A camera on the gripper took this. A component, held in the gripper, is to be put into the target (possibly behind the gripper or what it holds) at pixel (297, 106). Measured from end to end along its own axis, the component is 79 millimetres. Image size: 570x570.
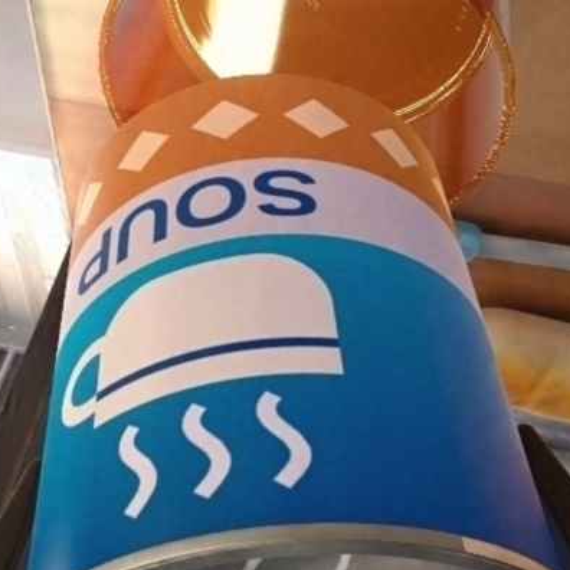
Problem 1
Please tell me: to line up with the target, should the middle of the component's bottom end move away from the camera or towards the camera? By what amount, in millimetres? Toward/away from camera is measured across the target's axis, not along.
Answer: 0.6 mm away
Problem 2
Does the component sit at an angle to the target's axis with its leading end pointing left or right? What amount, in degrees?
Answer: 13 degrees left
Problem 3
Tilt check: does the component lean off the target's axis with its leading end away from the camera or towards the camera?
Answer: Away
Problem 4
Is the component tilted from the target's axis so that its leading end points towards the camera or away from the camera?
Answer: Away
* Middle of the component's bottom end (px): [259, 230]
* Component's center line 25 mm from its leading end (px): [268, 335]
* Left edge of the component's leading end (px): [76, 211]
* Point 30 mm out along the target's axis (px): [270, 213]
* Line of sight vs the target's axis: 42 degrees
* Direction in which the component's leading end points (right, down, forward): [-0.03, -0.72, 0.70]
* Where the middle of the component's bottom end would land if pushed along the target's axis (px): [293, 102]
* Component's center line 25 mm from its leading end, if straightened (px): [229, 343]
